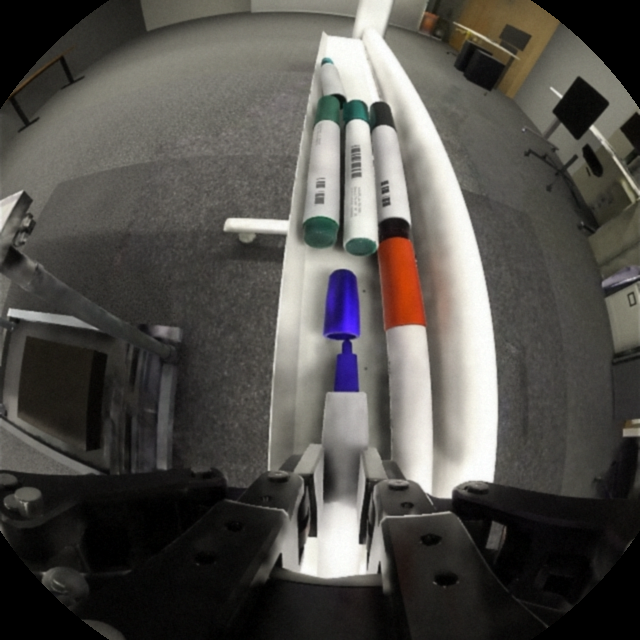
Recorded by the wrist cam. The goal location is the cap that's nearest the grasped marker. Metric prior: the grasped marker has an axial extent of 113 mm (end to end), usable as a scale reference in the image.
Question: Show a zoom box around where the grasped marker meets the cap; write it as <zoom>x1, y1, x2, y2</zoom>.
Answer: <zoom>300, 310, 410, 420</zoom>
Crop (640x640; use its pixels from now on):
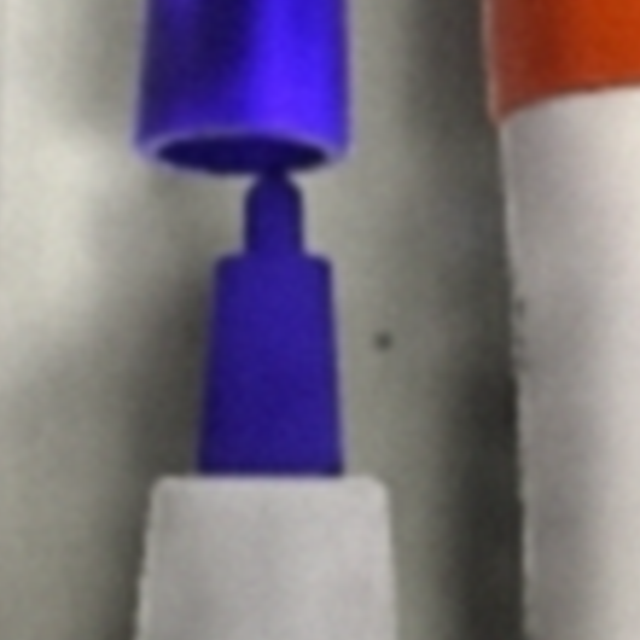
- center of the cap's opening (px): (241, 155)
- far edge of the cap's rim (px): (242, 174)
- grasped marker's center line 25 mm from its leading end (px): (269, 525)
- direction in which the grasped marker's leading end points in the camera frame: [0.03, -0.95, 0.32]
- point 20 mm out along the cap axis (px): (232, 444)
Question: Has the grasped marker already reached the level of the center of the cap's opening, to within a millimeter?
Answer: yes
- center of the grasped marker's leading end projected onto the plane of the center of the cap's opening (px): (274, 157)
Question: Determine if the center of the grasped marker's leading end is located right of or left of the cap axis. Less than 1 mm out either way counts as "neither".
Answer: right
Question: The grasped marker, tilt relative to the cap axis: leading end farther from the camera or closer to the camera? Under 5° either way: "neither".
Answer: neither
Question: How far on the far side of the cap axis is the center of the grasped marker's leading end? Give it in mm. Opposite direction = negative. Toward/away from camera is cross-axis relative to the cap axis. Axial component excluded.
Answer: 0.4
